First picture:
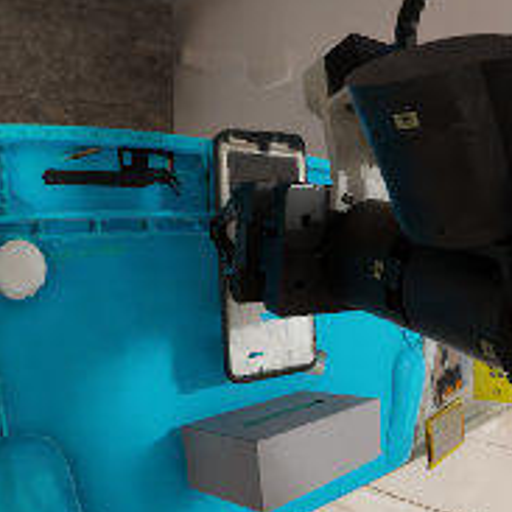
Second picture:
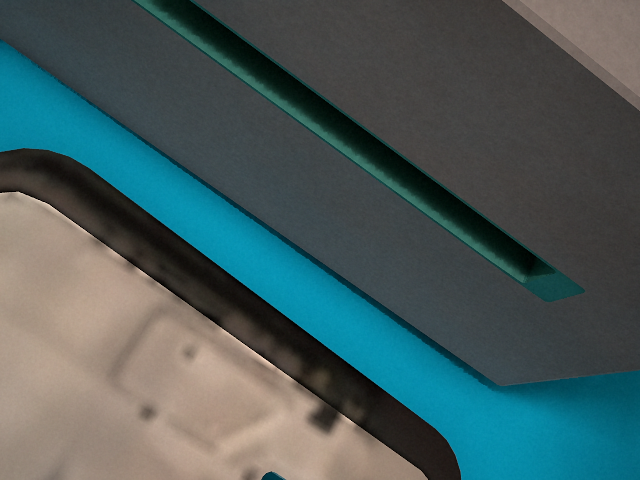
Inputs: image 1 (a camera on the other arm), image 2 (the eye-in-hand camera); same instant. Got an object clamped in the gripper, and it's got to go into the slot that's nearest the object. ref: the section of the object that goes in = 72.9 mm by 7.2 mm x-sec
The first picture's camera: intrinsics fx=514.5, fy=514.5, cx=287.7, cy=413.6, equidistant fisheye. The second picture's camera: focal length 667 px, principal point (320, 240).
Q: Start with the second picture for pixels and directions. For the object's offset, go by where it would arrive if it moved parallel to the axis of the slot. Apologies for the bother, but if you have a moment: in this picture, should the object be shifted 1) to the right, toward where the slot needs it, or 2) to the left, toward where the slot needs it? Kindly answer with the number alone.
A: 2
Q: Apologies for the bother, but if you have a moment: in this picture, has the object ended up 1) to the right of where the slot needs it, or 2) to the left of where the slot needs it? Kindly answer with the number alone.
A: 1
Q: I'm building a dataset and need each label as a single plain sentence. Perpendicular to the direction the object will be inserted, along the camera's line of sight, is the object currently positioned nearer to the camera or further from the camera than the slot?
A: It is positioned further from the camera.
